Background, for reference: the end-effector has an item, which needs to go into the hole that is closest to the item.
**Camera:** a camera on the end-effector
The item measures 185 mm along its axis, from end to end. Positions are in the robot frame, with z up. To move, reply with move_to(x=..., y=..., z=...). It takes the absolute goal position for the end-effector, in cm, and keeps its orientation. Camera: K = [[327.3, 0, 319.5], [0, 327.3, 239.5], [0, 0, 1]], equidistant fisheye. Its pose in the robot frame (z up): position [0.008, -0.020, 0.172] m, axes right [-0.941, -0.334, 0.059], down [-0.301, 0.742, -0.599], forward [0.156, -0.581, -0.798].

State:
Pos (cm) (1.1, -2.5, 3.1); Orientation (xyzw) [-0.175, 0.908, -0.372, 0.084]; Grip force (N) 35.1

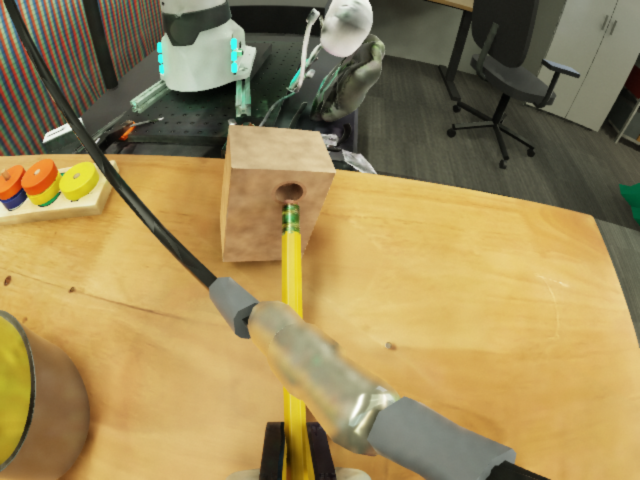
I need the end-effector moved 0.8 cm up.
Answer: move_to(x=1.1, y=-2.5, z=3.9)

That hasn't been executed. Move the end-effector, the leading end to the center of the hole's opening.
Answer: move_to(x=1.2, y=-2.6, z=3.5)
